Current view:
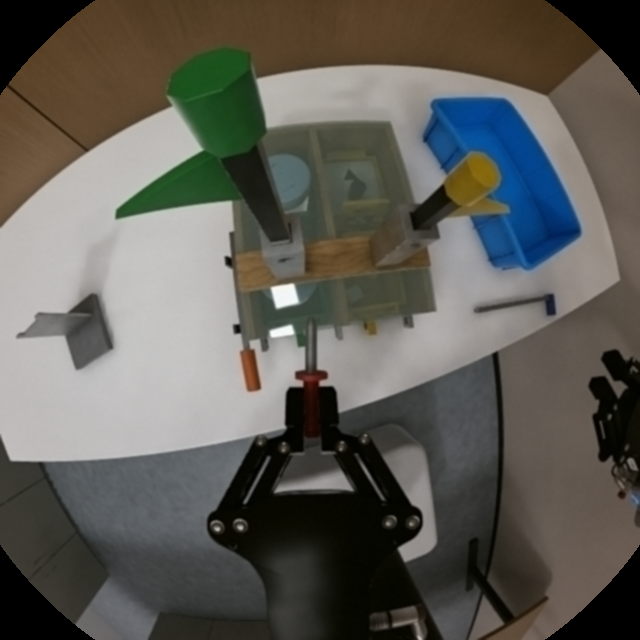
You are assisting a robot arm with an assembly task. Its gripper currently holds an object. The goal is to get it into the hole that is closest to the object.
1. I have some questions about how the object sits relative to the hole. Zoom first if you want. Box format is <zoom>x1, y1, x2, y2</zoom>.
<zoom>210, 210, 400, 400</zoom>
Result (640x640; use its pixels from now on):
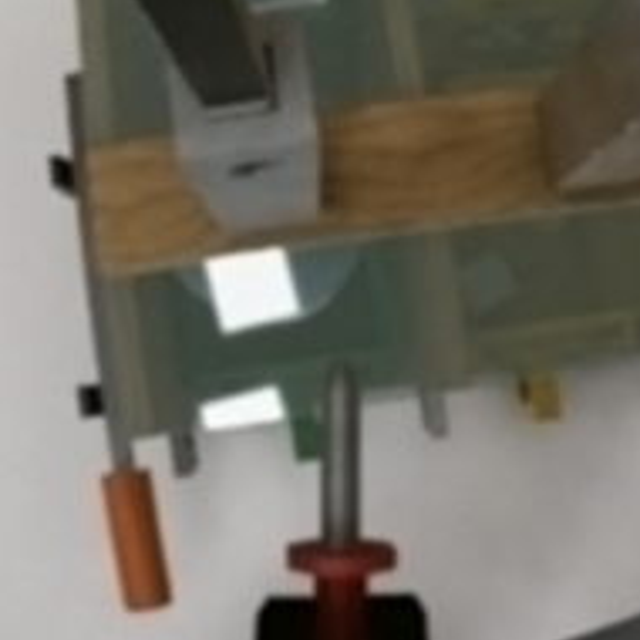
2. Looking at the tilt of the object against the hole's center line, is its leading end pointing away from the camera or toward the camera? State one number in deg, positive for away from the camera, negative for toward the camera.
1
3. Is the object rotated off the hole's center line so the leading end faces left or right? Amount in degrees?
right, 9 degrees
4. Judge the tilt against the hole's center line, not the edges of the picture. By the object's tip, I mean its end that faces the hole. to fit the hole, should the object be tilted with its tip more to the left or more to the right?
left
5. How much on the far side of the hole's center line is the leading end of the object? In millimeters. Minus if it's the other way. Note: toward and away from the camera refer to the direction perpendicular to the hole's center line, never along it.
-2.6
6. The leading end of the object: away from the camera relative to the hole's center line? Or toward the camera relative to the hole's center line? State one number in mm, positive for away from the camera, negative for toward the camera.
-2.6
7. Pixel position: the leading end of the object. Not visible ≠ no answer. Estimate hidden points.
[340, 359]
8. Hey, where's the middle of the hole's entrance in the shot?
[253, 169]
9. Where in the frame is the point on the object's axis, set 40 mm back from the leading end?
[341, 631]
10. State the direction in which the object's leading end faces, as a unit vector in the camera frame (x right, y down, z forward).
[0.00, -1.00, 0.01]
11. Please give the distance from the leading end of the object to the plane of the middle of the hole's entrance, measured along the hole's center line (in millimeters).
30.1 mm
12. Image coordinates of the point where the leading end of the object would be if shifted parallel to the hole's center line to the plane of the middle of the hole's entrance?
[310, 156]
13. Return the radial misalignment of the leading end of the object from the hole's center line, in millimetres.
8.9 mm
